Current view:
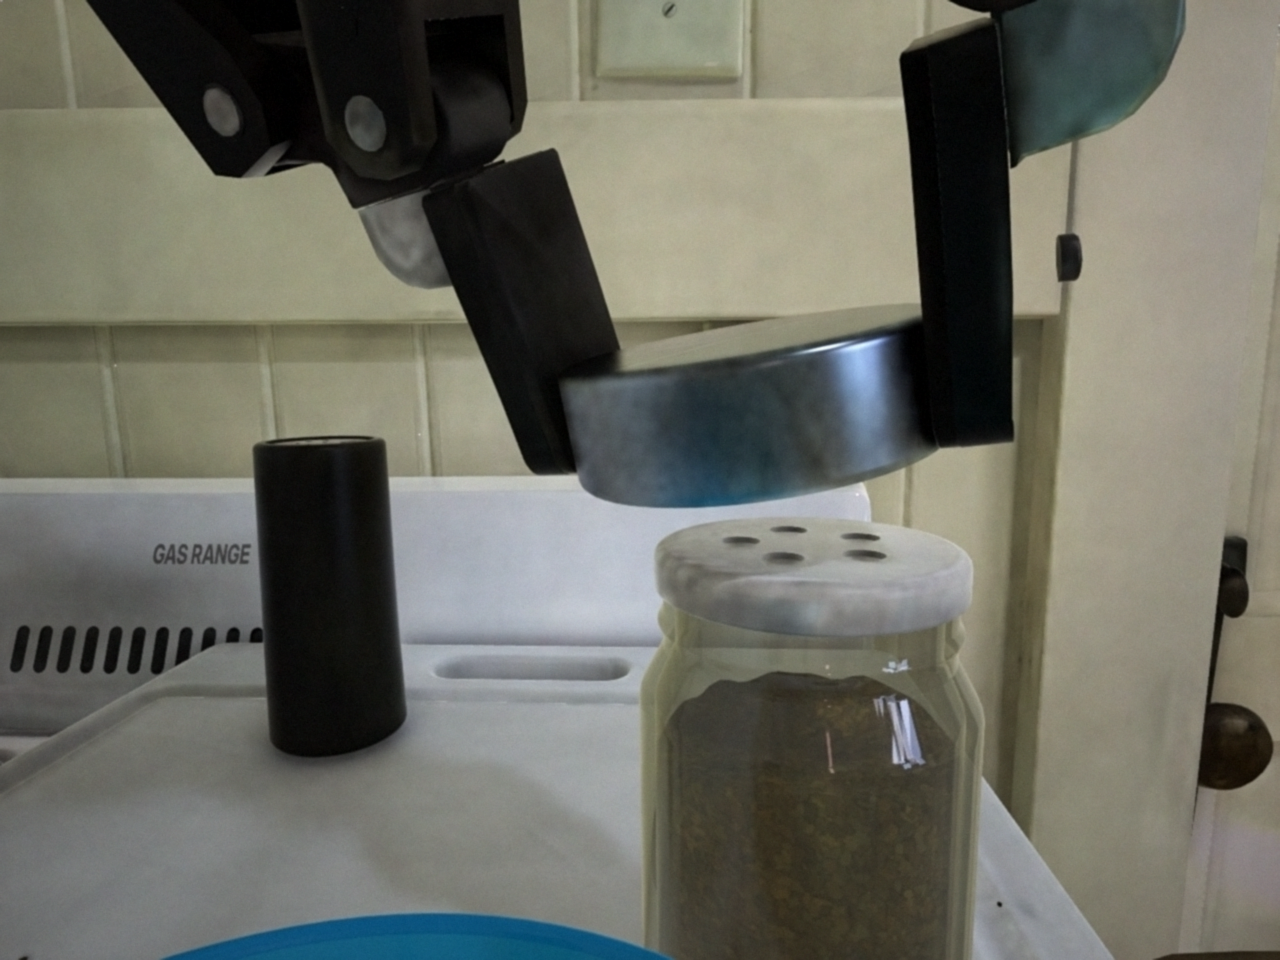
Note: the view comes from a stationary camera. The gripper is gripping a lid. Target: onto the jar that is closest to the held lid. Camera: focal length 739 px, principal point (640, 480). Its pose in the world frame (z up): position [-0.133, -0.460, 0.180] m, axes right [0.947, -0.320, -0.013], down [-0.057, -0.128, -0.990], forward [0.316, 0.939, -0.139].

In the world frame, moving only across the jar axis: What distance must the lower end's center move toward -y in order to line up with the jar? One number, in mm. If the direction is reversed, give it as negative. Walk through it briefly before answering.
Move to the right ≈ 6.0 mm, along [0.87, -0.49, 0.00]
Move away from the viewer ≈ 1.9 mm, along [0.49, 0.87, 0.00]
y: 6.0 × -0.49 + 1.9 × 0.87 = -1.3 mm
=> 1.3
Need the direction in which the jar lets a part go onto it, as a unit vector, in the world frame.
[0.00, 0.00, -1.00]
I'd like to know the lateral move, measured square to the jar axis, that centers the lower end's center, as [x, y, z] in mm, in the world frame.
[6.2, -1.3, 0.0]
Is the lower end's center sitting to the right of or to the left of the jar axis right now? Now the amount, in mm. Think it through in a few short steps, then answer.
Lower end at (758, 450), jar at (806, 543)
Gap along the axis ≈ 11.9 mm
Pushed straight on, it lands at (757, 545)
Its miss has a component of 48.9 px to the left
Scale that way ≈ 8.11 px/mm
Offset = 48.9 / 8.11 = 6.0 mm
=> 6.0 mm left
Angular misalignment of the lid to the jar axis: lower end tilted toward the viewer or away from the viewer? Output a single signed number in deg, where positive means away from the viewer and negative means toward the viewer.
8
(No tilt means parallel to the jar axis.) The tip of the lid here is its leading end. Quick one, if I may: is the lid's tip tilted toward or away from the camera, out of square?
Away
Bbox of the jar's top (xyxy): [654, 515, 971, 585]
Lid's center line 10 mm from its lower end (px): (746, 370)
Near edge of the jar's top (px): (811, 586)
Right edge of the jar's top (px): (970, 548)
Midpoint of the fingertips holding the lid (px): (762, 442)
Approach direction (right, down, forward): [0.01, 0.99, 0.14]
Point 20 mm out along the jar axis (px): (809, 383)
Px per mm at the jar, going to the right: 8.1
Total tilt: 11°
